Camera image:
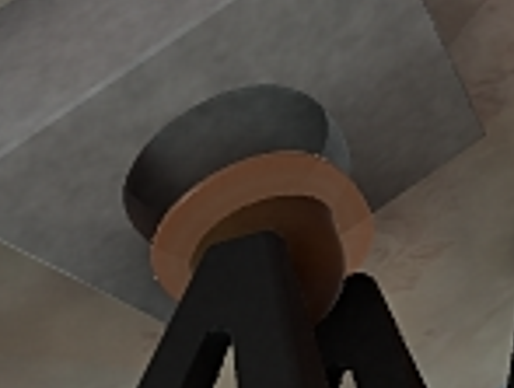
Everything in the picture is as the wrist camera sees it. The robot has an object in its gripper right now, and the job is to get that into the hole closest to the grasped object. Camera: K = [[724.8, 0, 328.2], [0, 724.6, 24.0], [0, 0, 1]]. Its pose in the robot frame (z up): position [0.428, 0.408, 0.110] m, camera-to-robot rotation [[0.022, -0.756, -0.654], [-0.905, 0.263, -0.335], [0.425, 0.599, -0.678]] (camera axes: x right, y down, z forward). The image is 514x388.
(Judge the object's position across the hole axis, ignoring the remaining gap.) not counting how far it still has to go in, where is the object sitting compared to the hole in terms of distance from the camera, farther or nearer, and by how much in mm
farther, 9.2 mm
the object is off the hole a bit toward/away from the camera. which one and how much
away, 9.2 mm
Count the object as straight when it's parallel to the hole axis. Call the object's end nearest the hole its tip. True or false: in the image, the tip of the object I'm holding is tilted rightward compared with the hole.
True
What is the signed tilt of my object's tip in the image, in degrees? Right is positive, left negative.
3°
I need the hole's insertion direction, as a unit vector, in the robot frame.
[0.00, 0.00, -1.00]
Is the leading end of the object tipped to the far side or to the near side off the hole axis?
far side
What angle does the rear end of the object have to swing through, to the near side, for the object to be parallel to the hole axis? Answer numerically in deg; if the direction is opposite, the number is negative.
-4
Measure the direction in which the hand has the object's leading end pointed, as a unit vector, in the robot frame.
[-0.05, -0.06, -1.00]
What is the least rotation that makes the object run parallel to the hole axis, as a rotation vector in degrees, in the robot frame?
[4, -3, 0]
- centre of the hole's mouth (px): (251, 182)
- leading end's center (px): (274, 241)
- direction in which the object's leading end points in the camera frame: [-0.37, -0.57, 0.73]
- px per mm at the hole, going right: 5.6
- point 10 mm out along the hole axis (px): (271, 225)
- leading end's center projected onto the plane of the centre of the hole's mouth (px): (259, 209)
